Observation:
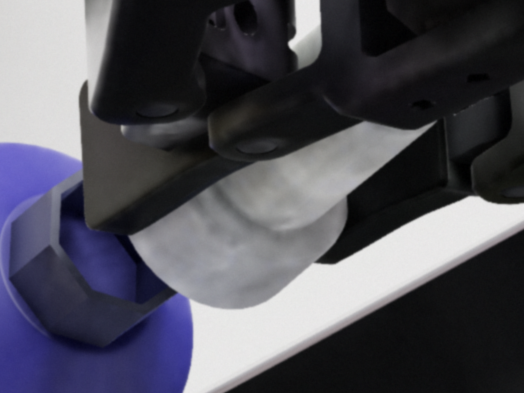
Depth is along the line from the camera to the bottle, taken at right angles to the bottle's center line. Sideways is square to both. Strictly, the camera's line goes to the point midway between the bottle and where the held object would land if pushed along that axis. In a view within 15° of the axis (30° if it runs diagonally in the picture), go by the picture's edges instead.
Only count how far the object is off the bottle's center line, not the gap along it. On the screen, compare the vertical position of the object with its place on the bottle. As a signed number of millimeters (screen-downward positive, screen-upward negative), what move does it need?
-5 mm
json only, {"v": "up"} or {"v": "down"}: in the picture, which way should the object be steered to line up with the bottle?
{"v": "up"}
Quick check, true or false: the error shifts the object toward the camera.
False
